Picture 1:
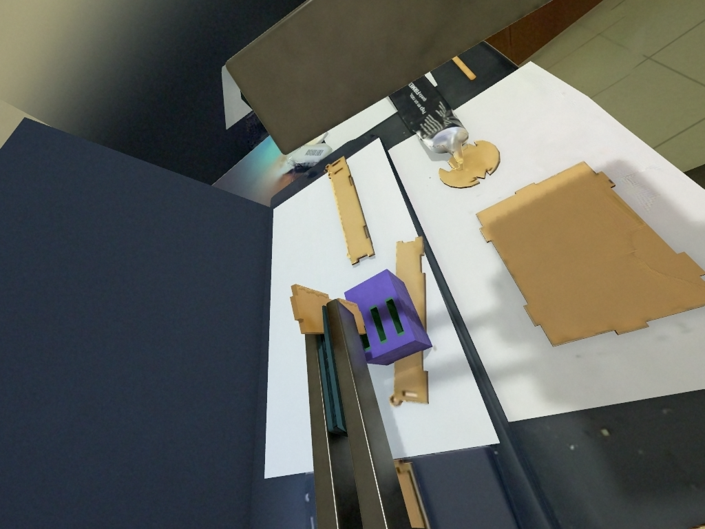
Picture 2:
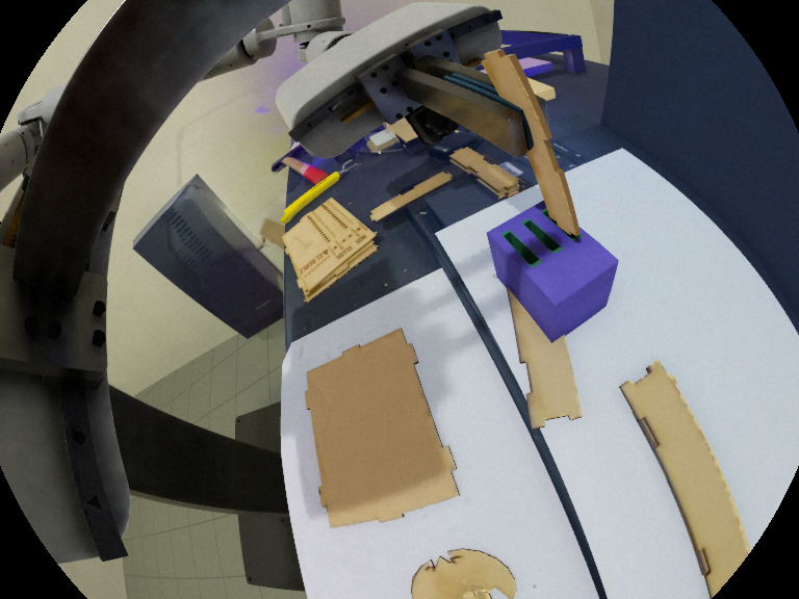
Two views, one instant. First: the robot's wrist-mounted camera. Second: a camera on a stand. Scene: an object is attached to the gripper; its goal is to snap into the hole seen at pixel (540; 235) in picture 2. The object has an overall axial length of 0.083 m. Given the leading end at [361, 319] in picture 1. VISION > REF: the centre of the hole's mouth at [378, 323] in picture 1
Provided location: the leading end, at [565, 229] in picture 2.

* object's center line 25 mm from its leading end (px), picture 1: [347, 316]
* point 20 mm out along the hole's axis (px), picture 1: [364, 318]
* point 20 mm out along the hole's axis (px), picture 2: [537, 202]
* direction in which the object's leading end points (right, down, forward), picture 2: [0.55, 0.60, 0.58]
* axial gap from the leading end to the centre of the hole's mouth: 3.2 mm
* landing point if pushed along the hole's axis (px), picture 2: [565, 233]
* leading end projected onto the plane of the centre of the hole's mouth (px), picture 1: [363, 319]

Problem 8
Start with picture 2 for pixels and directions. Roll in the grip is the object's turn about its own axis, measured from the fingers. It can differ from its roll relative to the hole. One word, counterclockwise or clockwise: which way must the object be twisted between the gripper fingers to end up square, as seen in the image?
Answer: counterclockwise

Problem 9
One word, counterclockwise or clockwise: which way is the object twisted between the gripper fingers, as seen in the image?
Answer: clockwise

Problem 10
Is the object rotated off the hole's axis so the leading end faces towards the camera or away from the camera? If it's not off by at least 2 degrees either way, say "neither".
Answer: towards

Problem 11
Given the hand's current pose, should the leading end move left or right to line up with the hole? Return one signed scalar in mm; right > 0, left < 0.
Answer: -12.3

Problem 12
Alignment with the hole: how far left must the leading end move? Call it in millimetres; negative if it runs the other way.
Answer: 12.3

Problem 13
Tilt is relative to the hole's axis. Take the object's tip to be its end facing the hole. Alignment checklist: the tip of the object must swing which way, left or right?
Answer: left

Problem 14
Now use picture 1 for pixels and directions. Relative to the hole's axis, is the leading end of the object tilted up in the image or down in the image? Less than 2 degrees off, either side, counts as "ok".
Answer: up
